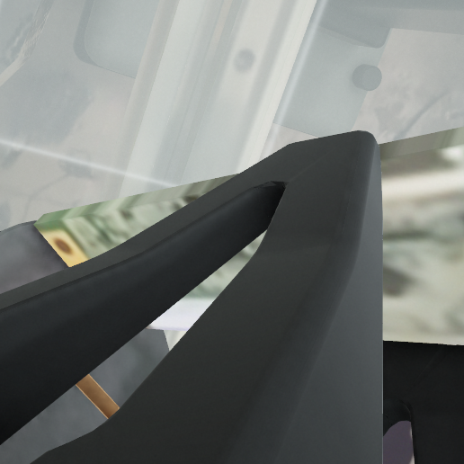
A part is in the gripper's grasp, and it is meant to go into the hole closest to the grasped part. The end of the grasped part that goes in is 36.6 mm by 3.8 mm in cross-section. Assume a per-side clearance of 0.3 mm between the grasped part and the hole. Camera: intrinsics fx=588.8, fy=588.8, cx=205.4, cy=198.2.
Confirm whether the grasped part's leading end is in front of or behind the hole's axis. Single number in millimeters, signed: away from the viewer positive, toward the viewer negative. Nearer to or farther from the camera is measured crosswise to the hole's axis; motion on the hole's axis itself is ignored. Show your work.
Leading end at (82, 273), hole at (81, 378)
Gap along the axis ≈ 2.6 mm
Pushed straight in, it lands at (75, 275)
Its miss has a component of 19.5 px away from the viewer
Scale that way ≈ 2.81 px/mm
Offset = 19.5 / 2.81 = 6.9 mm
So: 6.9

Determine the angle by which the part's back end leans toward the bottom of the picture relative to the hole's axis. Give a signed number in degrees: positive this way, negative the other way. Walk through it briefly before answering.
Leading end at (82, 273)
50 mm back along its center line: (230, 265)
If it were straight, that would be at (257, 211)
The difference has a component of 47.2 px toward the bottom of the picture
At about 4.94 px/mm, that's 47.2 / 4.94 = 9.6 mm
Its back end leans asin(9.6 / 50) = 11° that way, so its leading end points toward the top of the picture
So: 11

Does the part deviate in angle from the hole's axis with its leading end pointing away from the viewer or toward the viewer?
away

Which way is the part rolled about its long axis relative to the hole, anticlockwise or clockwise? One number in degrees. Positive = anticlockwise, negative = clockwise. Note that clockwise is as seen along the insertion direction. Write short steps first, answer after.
Across its leading end, its midline runs from (37, 219) to (123, 321)
Matched to the hole, that would run from (37, 219) to (123, 321)
So it's rolled about 0°
So: 0
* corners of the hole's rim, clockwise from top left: (36, 318), (128, 418), (122, 433), (27, 333)
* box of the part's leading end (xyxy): [31, 214, 127, 327]
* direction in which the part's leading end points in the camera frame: [-0.71, 0.12, 0.69]
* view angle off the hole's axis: 48°
